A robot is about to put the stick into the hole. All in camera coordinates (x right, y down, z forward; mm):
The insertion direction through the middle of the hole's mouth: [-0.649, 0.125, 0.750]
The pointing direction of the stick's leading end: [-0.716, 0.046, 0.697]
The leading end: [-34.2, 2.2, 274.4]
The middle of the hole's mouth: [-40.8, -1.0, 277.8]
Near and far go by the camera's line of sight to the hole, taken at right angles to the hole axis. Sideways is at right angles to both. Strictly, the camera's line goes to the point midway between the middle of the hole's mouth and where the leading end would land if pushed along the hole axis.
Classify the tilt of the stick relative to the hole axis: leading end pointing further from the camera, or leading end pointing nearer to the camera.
nearer

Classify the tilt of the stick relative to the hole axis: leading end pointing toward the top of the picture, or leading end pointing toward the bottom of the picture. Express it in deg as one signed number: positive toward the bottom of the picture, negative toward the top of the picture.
-5

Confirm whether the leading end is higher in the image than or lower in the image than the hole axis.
lower

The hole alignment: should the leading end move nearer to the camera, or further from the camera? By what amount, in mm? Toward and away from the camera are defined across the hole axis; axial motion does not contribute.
nearer, 2.0 mm
